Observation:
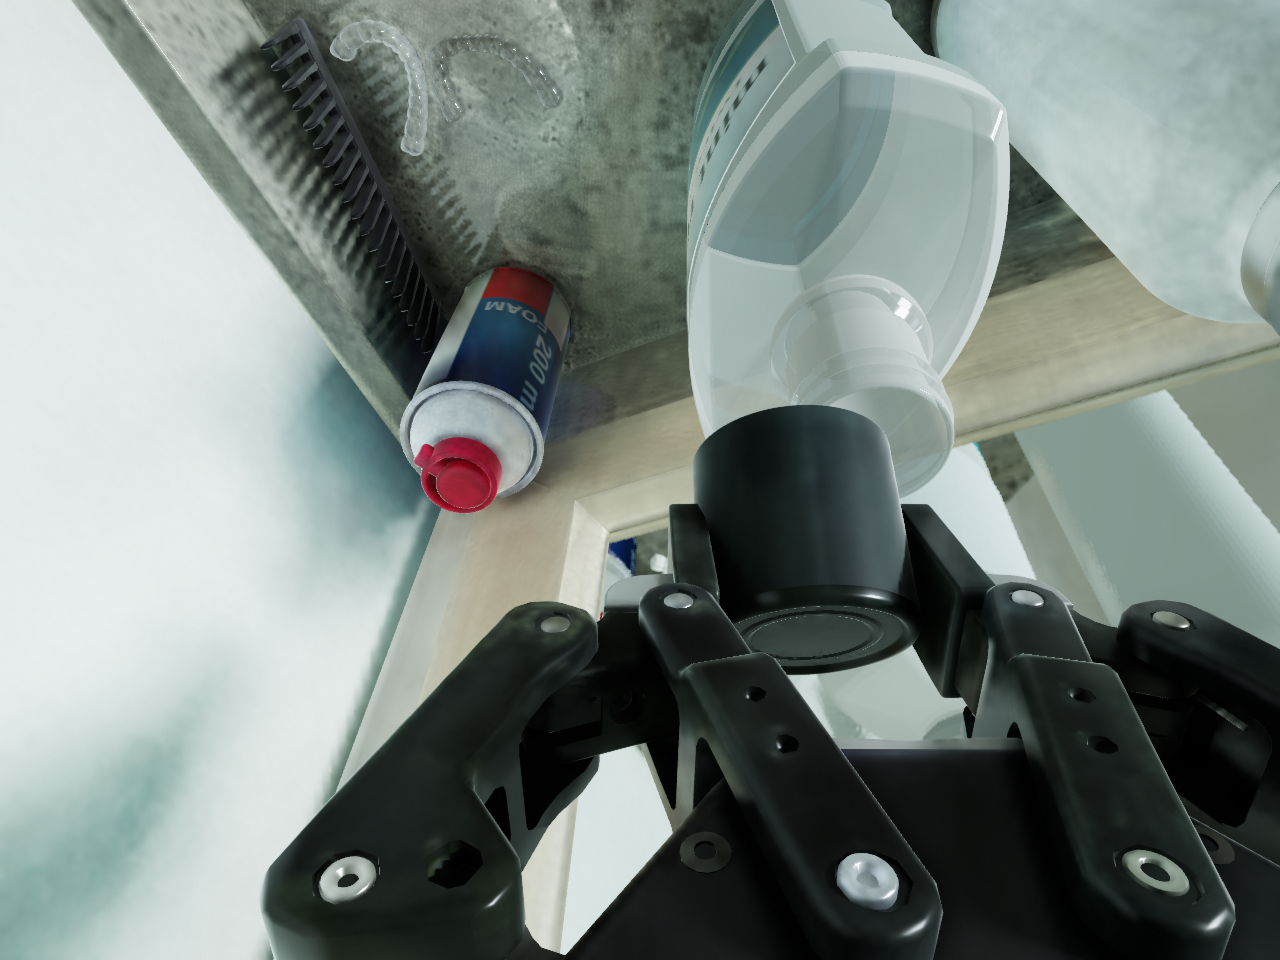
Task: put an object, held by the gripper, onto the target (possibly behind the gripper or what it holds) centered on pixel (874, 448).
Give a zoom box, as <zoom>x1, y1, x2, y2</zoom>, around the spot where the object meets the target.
<zoom>530, 230, 1170, 870</zoom>
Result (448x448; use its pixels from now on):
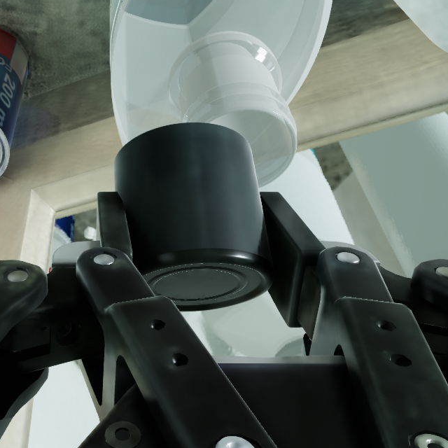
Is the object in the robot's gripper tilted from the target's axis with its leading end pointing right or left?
Right
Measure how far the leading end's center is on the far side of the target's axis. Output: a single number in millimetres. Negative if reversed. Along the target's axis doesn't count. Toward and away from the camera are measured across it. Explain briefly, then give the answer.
Leading end at (181, 161), target at (241, 152)
Gap along the axis ≈ 8.1 mm
Pushed straight on, it lands at (179, 145)
Its miss has a component of 19.8 px closer to the camera
Scale that way ≈ 2.49 px/mm
Offset = 19.8 / 2.49 = 8.0 mm
Final answer: -8.0
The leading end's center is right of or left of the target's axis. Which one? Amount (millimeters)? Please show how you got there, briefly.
Leading end at (181, 161), target at (241, 152)
Gap along the axis ≈ 8.1 mm
Pushed straight on, it lands at (179, 145)
Its miss has a component of 59.2 px left
Scale that way ≈ 3.24 px/mm
Offset = 59.2 / 3.24 = 18.3 mm
Final answer: Left, 18.3 mm
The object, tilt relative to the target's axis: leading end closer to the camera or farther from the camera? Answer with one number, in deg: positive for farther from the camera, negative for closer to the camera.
-19
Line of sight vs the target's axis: 39 degrees
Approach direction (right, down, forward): [0.05, -0.64, 0.77]
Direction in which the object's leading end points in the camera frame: [0.00, -0.85, 0.52]
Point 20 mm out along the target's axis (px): (252, 194)
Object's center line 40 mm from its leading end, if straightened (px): (195, 259)
